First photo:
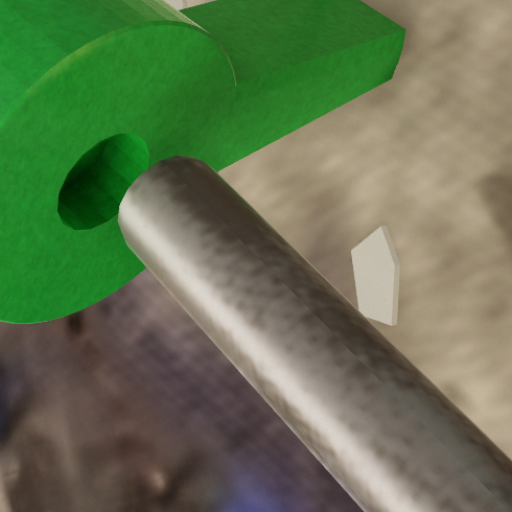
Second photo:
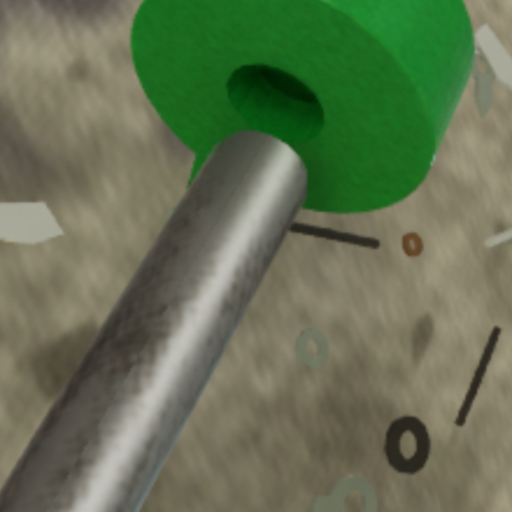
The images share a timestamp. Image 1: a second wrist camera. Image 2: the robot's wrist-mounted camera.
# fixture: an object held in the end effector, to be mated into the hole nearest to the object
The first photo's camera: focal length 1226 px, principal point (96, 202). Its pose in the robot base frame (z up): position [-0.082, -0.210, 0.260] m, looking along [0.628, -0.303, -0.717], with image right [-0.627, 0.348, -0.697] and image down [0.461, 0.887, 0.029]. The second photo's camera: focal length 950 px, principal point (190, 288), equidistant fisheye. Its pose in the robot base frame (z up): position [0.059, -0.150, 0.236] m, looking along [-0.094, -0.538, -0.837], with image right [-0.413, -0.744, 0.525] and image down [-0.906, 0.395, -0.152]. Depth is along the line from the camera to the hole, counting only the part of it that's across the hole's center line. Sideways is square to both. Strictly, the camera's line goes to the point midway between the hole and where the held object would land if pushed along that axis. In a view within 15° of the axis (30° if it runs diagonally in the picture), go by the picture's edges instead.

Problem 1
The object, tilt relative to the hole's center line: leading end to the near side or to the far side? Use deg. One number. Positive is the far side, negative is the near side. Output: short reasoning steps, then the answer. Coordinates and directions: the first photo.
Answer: If it were straight, the object would be seen about 58° from end-on
It's seen about 54° from end-on
Its back end leans 58 - 54 = 4° to the near side, so its leading end points to the far side
Final answer: 4

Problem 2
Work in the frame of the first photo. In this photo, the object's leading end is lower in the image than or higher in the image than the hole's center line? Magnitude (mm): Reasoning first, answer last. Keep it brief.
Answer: Leading end at (161, 198), hole at (104, 182)
Gap along the axis ≈ 13.6 mm
Pushed straight in, it lands at (117, 160)
Its miss has a component of 25.8 px toward the top of the picture
Scale that way ≈ 5.04 px/mm
Offset = 25.8 / 5.04 = 5.1 mm
Final answer: 5.1 mm higher

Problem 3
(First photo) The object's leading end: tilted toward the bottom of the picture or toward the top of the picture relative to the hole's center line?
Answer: Up

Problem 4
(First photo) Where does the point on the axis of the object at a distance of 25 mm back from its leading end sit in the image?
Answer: (239, 279)

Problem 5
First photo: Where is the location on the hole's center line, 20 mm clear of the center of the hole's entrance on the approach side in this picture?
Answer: (168, 240)

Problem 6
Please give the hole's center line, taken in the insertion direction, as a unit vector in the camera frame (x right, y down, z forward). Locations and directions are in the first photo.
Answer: [-0.61, -0.56, 0.57]

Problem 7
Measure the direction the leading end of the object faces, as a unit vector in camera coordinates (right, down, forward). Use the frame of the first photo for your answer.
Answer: [-0.53, -0.59, 0.61]

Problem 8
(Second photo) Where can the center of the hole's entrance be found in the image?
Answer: (275, 104)

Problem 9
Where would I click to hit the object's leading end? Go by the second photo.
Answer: (263, 166)

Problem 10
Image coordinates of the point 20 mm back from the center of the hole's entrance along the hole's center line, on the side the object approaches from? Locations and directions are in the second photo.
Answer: (234, 171)

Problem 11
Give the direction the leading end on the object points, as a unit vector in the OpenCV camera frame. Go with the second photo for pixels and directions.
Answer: [0.43, -0.74, 0.51]

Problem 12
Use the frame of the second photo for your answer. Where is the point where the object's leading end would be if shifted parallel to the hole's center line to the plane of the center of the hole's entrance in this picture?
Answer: (289, 121)
